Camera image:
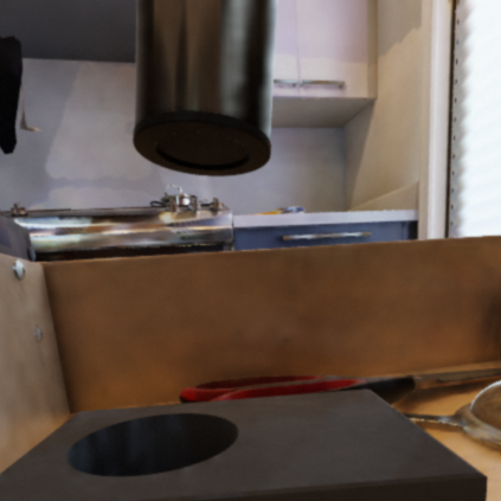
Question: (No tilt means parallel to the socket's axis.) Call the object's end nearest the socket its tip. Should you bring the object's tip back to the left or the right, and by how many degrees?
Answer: The right, 8°
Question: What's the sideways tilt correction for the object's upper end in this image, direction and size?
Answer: Left, 8°
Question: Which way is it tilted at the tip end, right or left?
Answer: left
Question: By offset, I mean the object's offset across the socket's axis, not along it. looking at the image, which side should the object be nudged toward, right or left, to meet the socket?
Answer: left
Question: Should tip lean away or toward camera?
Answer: away
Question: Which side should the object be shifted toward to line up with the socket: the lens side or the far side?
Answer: the lens side
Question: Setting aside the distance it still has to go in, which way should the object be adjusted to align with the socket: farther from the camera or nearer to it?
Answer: Nearer
